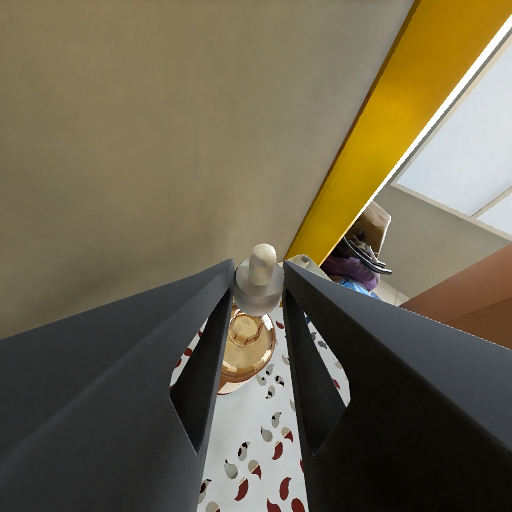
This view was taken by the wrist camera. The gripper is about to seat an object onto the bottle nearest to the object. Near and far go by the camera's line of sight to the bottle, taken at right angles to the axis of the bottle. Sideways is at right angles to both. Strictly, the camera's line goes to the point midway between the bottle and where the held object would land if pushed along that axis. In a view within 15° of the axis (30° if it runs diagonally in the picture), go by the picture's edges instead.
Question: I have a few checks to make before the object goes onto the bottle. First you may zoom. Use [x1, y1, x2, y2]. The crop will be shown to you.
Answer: [170, 230, 330, 390]
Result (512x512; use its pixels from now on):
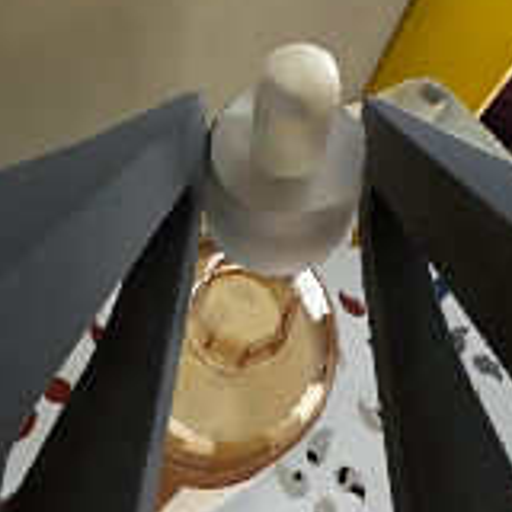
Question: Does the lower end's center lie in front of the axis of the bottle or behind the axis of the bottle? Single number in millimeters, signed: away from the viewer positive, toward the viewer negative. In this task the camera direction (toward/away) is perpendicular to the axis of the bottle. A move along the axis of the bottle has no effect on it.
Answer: 6
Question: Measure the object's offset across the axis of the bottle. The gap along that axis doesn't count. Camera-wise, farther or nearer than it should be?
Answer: Farther
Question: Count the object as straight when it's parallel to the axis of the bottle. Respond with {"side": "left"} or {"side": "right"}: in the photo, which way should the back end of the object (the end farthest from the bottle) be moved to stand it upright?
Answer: {"side": "right"}
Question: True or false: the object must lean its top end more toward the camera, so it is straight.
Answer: False
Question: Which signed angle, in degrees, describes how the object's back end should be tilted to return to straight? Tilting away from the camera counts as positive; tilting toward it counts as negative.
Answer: +6.7°
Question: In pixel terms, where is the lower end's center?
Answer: (278, 202)
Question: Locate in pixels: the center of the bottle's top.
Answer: (250, 293)
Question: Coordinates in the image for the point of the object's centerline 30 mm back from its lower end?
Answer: (282, 86)
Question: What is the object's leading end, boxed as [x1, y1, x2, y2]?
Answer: [203, 140, 352, 276]
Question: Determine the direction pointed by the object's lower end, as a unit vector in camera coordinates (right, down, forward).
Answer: [-0.02, 0.64, 0.77]
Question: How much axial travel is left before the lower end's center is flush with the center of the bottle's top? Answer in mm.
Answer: 22 mm
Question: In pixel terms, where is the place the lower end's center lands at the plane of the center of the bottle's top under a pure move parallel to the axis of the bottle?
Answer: (253, 260)
